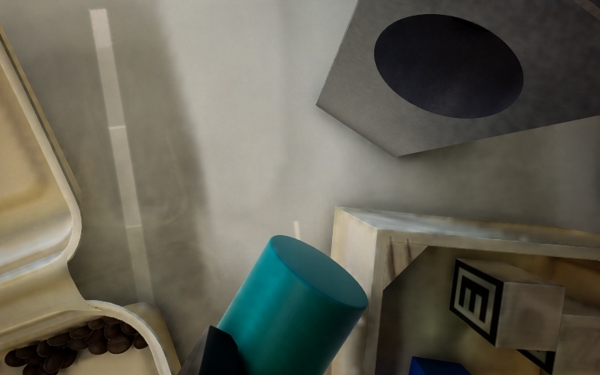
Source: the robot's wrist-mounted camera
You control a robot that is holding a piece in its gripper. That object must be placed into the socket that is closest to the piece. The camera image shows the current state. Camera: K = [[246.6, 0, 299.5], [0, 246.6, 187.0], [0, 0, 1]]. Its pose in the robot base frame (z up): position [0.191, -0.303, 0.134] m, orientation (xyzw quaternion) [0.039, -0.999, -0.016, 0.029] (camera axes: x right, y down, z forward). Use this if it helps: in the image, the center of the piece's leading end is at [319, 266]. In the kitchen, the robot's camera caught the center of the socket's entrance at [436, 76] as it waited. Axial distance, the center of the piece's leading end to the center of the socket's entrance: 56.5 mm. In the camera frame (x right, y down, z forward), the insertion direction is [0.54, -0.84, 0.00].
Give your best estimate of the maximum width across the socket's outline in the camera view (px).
154

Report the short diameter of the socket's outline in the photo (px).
98

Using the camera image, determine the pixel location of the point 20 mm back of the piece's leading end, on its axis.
[280, 328]

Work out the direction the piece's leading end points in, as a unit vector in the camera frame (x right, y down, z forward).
[0.51, -0.86, -0.07]

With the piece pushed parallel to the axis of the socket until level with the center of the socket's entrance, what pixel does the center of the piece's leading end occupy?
[435, 82]

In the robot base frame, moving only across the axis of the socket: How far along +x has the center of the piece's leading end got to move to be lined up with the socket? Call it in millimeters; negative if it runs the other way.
+1

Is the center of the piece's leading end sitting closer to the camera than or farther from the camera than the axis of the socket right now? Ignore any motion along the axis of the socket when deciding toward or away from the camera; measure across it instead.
Farther

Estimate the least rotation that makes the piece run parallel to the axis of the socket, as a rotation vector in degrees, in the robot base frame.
[4, -2, -2]

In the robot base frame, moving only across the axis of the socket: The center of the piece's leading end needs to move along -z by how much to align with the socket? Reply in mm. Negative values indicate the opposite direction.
-2

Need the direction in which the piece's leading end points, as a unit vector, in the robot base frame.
[-0.44, -0.89, 0.07]

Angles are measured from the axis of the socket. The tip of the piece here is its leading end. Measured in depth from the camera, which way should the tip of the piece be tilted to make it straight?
Away from the camera

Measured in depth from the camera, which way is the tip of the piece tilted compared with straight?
Toward the camera
